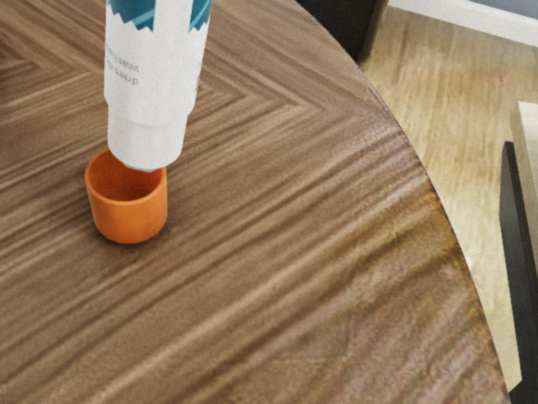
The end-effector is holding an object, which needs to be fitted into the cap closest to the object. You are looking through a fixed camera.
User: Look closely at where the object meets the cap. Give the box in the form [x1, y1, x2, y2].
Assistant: [80, 0, 350, 270]
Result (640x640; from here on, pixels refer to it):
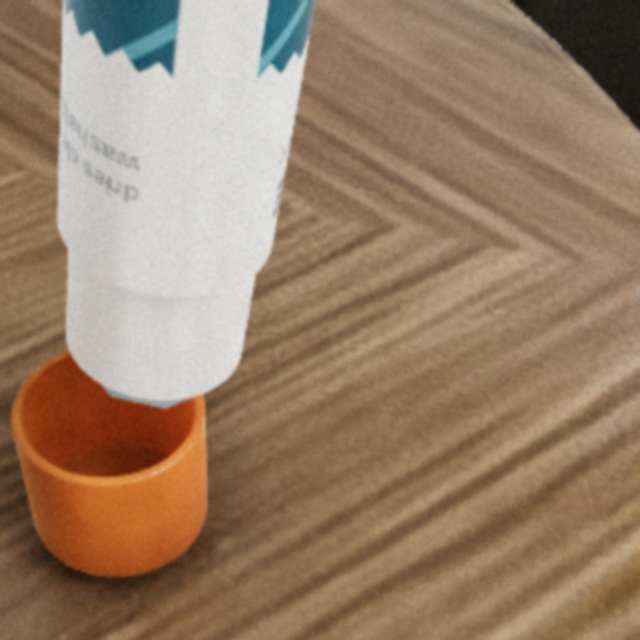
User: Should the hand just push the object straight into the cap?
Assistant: No. Tilt the object's top 7.4° left, pivoting on its leading end. Shift the object 6.7 mm left and 1.9 mm closer to the camera. Then push it straight in.
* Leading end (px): [153, 357]
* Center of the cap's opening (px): [109, 410]
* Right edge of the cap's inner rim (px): [196, 402]
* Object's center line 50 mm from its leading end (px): [186, 35]
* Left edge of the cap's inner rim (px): [19, 417]
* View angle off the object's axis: 45.3°
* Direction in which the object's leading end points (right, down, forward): [-0.23, 0.64, 0.73]
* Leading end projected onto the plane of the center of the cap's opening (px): [156, 395]
